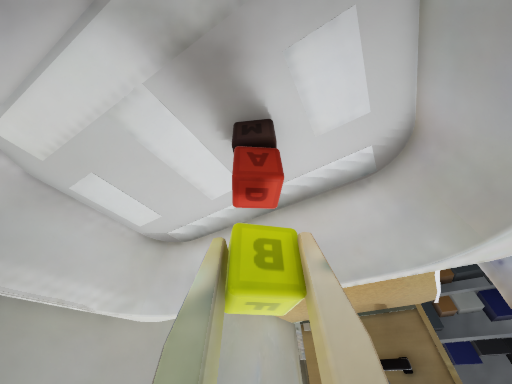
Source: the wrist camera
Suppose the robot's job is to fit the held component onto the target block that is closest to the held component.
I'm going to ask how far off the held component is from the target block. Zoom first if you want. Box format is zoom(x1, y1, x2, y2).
zoom(160, 140, 390, 370)
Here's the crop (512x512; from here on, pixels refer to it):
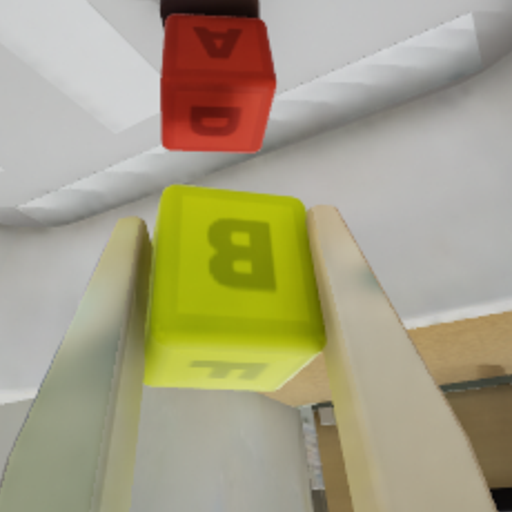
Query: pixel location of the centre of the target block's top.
(215, 121)
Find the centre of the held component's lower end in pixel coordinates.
(221, 222)
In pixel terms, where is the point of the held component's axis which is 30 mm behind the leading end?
(225, 348)
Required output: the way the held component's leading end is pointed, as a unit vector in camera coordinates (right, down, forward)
[-0.01, -0.72, 0.70]
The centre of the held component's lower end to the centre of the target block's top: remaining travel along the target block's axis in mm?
34.5 mm
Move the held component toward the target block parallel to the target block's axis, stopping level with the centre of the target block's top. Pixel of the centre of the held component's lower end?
(217, 123)
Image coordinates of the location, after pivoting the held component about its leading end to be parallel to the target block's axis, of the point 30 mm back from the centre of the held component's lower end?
(228, 349)
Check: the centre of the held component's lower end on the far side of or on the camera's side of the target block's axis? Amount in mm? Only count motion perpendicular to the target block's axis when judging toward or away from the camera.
Far side, 0.9 mm
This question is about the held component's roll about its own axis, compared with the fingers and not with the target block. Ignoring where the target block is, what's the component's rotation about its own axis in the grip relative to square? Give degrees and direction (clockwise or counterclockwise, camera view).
16° clockwise
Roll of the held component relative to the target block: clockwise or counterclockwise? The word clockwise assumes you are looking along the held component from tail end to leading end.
Clockwise
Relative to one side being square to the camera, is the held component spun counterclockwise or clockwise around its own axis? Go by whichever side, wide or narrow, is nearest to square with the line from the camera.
Clockwise
